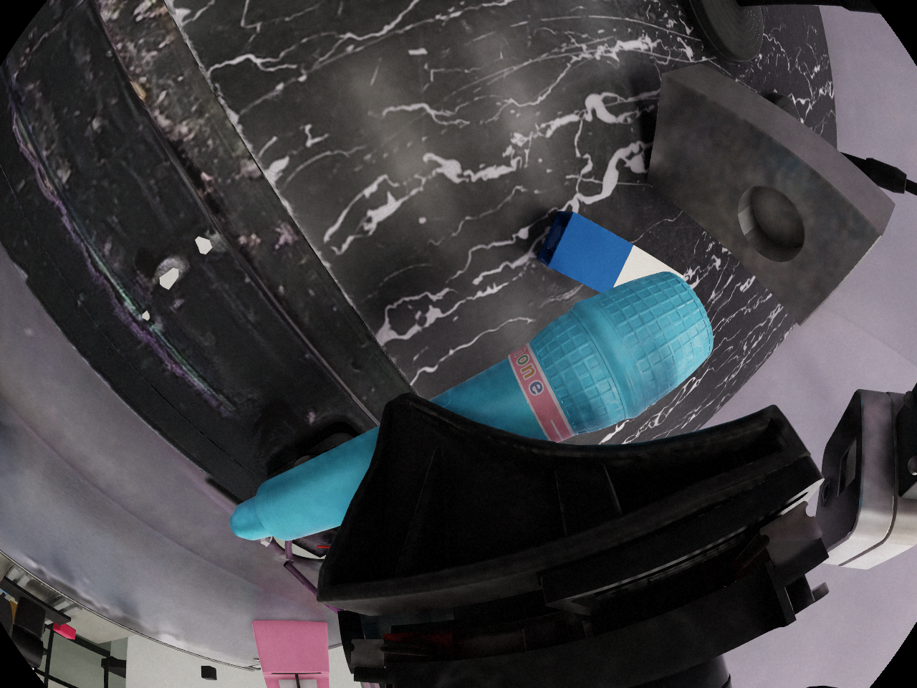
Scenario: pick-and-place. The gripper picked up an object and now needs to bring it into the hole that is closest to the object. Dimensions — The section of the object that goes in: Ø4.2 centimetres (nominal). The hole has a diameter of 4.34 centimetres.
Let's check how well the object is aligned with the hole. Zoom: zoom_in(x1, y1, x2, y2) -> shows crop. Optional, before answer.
zoom_in(407, 80, 917, 590)
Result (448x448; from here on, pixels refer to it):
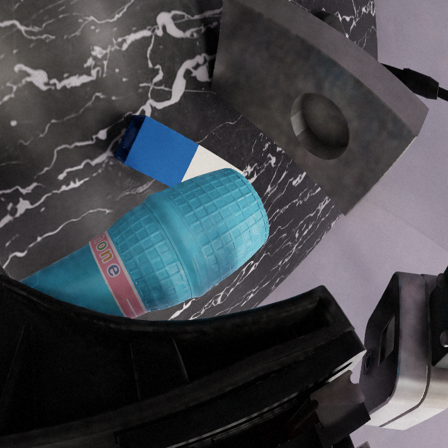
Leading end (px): [247, 204]
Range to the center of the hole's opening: 22.1 cm
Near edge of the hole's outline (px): [338, 107]
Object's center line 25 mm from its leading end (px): [199, 231]
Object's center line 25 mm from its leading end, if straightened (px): [207, 236]
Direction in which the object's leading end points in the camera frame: [0.87, -0.47, -0.18]
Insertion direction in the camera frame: [0.84, -0.53, 0.05]
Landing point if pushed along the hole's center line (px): [337, 122]
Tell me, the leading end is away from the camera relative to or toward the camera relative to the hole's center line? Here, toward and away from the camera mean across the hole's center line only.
Toward
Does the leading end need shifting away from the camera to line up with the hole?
Yes
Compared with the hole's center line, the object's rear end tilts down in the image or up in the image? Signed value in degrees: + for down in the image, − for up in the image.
-7
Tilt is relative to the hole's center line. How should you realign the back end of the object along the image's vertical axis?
Tilt it down
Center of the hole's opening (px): [318, 126]
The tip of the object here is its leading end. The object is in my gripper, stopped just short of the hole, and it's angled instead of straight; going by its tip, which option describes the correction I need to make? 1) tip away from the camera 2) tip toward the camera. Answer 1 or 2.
1
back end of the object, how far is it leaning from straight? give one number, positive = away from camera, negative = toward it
+11°
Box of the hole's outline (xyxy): [290, 92, 349, 159]
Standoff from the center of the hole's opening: 93.1 mm
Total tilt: 13 degrees
